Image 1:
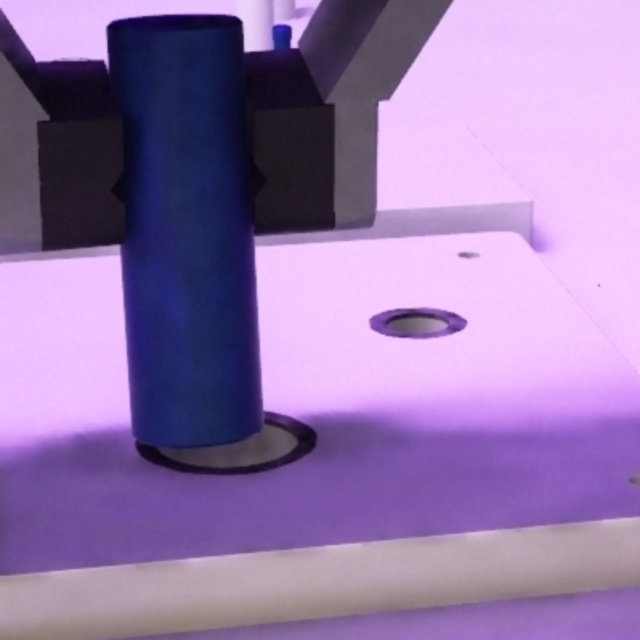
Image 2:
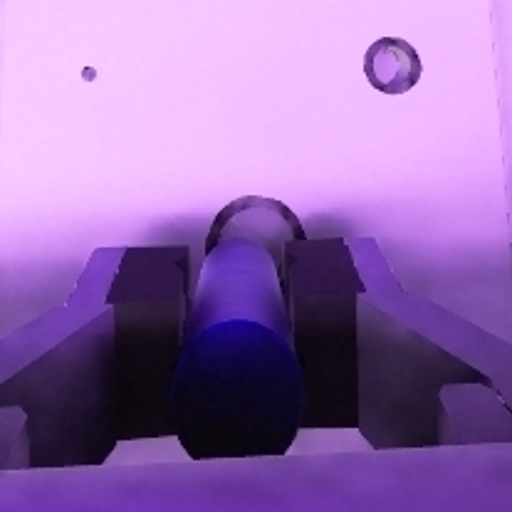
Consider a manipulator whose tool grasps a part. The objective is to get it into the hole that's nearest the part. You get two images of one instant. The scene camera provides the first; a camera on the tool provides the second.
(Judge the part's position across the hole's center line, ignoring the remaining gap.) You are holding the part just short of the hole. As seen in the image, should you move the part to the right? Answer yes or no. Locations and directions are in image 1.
Yes
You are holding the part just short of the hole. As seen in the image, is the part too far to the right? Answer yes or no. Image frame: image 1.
No
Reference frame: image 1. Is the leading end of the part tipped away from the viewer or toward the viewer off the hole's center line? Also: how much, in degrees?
7° toward
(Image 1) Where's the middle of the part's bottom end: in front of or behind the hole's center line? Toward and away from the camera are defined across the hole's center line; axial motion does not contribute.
in front
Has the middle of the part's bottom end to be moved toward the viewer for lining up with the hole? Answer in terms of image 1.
no
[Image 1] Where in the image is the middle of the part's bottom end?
(198, 432)
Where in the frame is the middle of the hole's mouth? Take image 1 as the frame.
(227, 441)
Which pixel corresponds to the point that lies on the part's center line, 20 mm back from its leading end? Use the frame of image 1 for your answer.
(188, 267)
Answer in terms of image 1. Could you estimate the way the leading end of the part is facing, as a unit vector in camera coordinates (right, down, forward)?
[0.02, 0.98, 0.21]
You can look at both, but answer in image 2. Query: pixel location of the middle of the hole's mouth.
(256, 249)
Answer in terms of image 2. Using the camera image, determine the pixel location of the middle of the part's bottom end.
(238, 278)
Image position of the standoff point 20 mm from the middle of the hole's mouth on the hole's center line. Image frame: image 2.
(261, 291)
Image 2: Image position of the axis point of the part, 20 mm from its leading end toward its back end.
(238, 311)
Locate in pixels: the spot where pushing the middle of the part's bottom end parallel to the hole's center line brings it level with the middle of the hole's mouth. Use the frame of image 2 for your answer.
(238, 272)
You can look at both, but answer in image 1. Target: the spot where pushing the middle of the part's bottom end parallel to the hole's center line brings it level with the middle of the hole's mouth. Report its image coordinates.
(199, 456)
